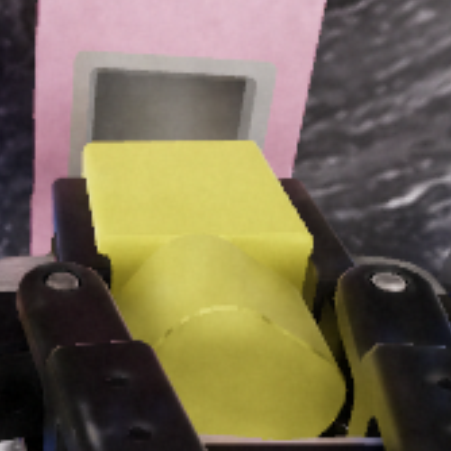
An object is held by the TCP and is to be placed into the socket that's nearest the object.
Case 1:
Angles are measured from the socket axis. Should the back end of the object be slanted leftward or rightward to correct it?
It should be slanted leftward.
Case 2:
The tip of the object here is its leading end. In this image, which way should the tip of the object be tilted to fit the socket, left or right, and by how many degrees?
Right, 9 degrees
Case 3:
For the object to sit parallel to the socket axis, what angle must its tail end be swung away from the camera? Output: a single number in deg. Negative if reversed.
+2
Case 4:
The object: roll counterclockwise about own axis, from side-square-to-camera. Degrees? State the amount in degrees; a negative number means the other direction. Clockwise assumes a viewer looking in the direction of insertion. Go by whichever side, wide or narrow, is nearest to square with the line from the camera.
-19
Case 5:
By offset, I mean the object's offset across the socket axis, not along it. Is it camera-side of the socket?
Yes.
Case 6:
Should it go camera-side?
No.
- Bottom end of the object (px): [164, 218]
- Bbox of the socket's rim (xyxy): [81, 66, 258, 224]
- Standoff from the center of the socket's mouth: 37.3 mm
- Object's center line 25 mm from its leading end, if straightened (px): [160, 289]
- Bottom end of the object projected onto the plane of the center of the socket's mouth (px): [168, 140]
